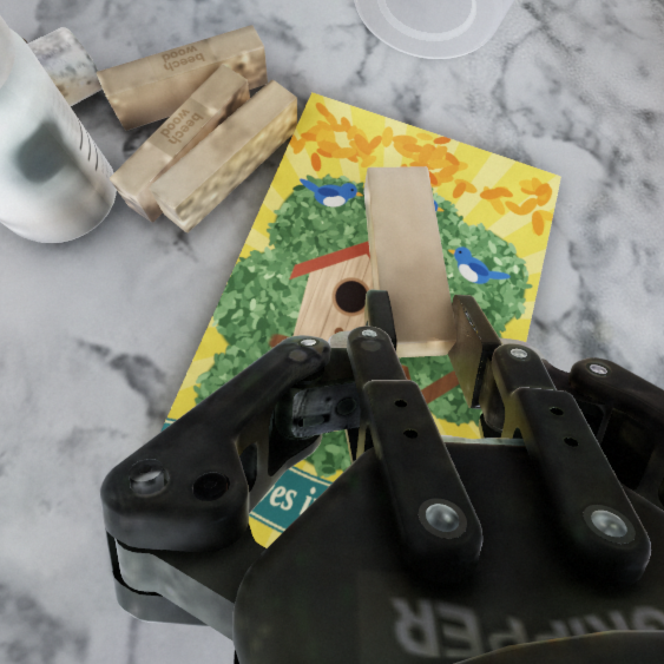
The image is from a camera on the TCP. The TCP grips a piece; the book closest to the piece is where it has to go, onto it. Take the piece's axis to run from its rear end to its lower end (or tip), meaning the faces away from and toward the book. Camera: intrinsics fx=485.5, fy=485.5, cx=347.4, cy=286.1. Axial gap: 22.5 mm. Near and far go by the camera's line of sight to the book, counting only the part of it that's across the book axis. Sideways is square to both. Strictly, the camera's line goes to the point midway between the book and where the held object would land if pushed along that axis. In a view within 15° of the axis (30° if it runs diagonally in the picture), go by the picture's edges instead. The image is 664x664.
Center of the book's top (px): [377, 314]
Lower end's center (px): [401, 266]
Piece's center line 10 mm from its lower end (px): [406, 253]
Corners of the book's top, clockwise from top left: [311, 90], [562, 176], [467, 622], [128, 500]
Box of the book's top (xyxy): [128, 90, 562, 622]
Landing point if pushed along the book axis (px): [391, 284]
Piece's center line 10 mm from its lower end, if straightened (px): [406, 257]
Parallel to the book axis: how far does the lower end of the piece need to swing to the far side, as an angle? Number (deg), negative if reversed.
+7
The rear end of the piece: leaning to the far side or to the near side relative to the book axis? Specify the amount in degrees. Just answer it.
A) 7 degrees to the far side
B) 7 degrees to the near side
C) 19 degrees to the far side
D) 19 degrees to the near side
A
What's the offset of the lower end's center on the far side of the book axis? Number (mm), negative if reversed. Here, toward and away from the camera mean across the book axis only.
+15.2
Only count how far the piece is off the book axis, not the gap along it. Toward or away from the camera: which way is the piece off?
Away from the camera
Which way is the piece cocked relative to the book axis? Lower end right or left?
Right
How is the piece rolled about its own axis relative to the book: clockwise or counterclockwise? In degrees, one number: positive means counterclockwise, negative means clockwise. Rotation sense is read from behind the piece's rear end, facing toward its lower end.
+21
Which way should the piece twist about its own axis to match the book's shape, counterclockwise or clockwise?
Clockwise
